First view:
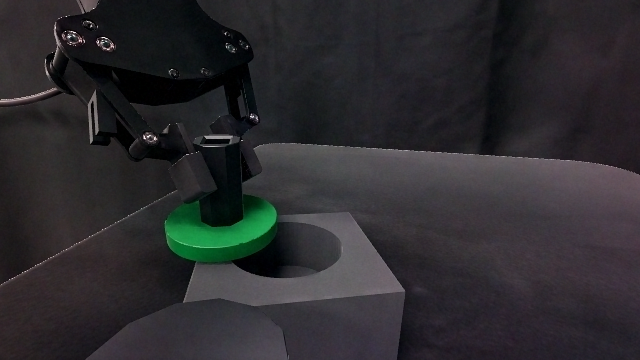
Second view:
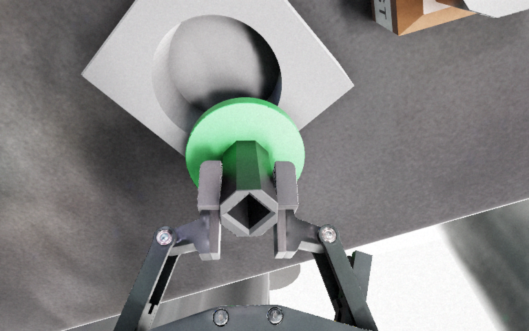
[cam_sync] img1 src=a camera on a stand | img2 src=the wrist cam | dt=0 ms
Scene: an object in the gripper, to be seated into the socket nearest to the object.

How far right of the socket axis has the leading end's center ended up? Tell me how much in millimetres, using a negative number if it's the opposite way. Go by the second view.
18.8
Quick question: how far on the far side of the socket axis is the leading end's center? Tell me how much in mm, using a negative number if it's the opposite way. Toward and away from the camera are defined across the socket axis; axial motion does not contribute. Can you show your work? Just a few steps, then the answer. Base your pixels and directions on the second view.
The second view: leading end at x=245, y=152, socket at x=217, y=85
The first view: leading end at x=224, y=229, socket at x=286, y=245
Let g be the gap along the axis, d the offset away from the second view's camera, and s the offset to the right in the second view
s ≈ 18.8 mm
In the second view it looks 23.6 mm out along the axis: 0.35 g + 0.92 d - 0.17 s = 23.6
In the first view it looks 8.4 mm out along the axis: 0.88 g + 0.38 d - 0.29 s = 8.4
Solving: g = 3.8 mm, d = 27.7 mm
Answer: 27.7
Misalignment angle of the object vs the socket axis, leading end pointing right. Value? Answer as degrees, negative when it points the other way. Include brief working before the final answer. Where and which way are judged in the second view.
Leading end at x=245, y=152
30 mm back along its center line: x=247, y=186
If it were straight, that would be at x=241, y=191
The difference has a component of 4.8 px right
At about 2.52 px/mm, that's 4.8 / 2.52 = 1.9 mm
Its back end leans asin(1.9 / 30) = 4° that way, so its leading end points left
Answer: -4
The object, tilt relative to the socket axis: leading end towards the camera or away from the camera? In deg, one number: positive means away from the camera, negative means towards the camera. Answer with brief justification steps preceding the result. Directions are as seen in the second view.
Leading end at x=245, y=152
30 mm back along its center line: x=247, y=186
If it were straight, that would be at x=241, y=191
The difference has a component of 5.4 px towards the camera
At about 2.03 px/mm, that's 5.4 / 2.03 = 2.7 mm
Its back end leans asin(2.7 / 30) = 5° that way, so its leading end points away from the camera
Answer: 5
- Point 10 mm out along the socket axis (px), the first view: x=286, y=227
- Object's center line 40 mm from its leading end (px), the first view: x=218, y=156
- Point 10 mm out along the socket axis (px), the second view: x=214, y=93
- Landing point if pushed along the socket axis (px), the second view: x=246, y=148
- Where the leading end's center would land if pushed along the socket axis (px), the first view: x=224, y=236
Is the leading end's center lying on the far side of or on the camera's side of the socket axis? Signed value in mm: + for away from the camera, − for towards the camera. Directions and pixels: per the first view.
13.7
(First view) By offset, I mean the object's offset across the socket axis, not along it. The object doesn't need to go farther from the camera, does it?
No, it doesn't.
